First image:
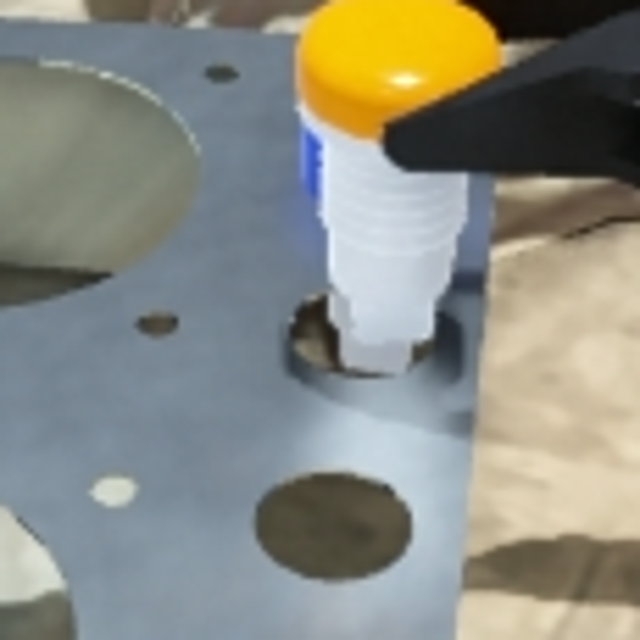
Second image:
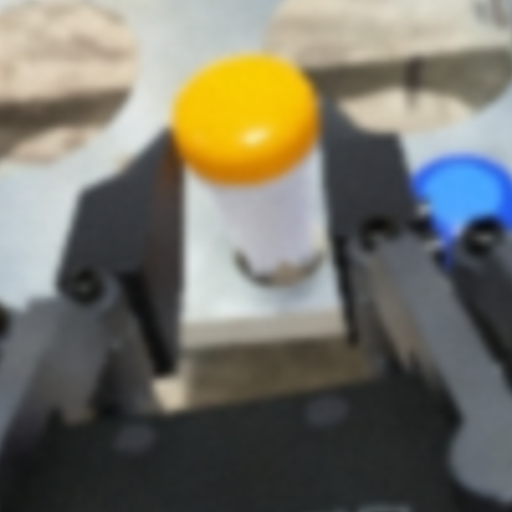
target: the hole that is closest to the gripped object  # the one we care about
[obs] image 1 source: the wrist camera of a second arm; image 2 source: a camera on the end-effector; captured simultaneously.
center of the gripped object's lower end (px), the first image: [387, 317]
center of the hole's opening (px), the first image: [362, 330]
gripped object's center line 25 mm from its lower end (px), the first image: [394, 180]
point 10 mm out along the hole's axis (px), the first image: [364, 277]
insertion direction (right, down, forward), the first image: [0.08, 0.67, 0.74]
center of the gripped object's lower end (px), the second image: [279, 252]
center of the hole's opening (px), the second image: [280, 247]
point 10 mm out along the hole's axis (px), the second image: [274, 220]
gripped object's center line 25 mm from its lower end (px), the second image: [261, 182]
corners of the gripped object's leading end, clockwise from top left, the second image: [244, 241], [303, 224], [316, 264], [255, 281]
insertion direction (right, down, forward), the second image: [0.13, 0.70, 0.70]
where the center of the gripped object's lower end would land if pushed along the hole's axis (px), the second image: [281, 260]
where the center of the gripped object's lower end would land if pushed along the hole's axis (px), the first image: [386, 332]
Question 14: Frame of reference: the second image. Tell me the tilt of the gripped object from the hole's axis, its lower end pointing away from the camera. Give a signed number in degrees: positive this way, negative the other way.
0
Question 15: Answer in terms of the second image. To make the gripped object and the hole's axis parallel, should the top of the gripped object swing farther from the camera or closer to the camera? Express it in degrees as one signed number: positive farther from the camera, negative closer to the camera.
0
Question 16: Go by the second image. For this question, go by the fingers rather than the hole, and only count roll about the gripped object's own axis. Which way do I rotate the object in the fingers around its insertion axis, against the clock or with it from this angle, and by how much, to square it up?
With the clock, 8°
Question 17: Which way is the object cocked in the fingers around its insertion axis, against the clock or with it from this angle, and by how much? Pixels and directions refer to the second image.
Against the clock, 8°
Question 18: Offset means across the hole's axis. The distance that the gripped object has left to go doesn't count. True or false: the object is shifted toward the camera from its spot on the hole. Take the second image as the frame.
True
